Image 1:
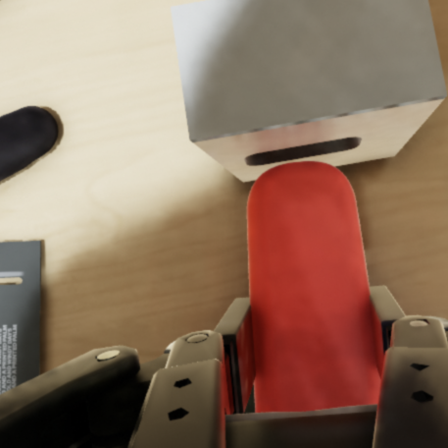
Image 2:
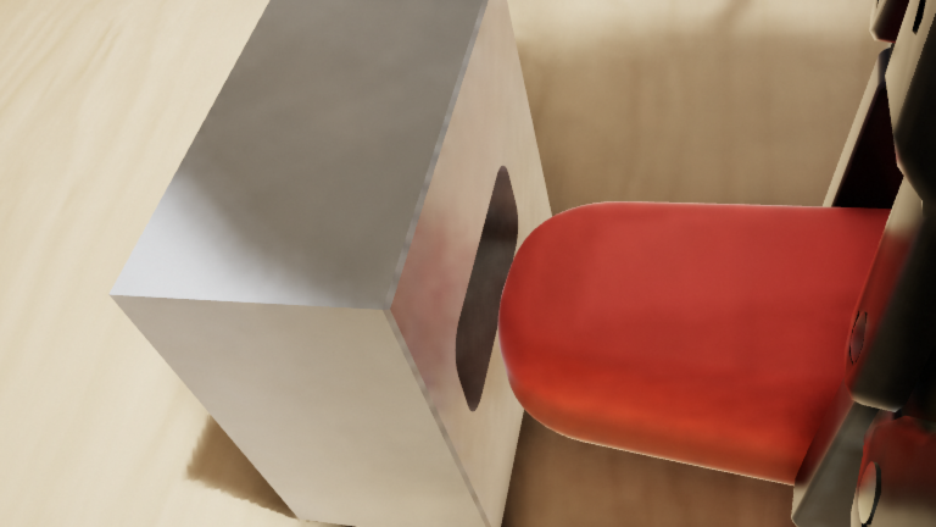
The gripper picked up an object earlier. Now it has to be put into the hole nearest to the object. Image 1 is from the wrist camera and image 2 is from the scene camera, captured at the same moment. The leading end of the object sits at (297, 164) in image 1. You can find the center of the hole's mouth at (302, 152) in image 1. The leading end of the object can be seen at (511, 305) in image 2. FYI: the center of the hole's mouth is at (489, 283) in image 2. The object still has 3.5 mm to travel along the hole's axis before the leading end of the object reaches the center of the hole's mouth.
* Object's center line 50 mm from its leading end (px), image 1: (311, 312)
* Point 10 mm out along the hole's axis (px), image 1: (307, 181)
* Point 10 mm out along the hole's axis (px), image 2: (552, 285)
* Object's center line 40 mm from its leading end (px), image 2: (780, 334)
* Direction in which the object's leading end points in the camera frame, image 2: [-0.94, -0.09, 0.34]
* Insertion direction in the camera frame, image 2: [-0.96, -0.04, 0.29]
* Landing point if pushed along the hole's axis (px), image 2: (489, 303)
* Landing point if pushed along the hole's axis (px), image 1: (295, 154)
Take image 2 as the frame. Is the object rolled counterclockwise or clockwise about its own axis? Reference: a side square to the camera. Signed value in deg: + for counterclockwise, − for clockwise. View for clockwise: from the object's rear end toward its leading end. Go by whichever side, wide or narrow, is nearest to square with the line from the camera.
-34
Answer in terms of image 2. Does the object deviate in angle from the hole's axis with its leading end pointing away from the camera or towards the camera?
Away
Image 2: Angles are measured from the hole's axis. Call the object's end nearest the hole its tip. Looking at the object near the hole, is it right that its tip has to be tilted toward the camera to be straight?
Yes
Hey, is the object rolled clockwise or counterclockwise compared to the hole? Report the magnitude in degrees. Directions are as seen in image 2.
Counterclockwise, 1 degree
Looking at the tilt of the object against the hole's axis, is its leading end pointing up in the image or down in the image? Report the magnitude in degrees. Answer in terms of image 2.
Up, 3 degrees
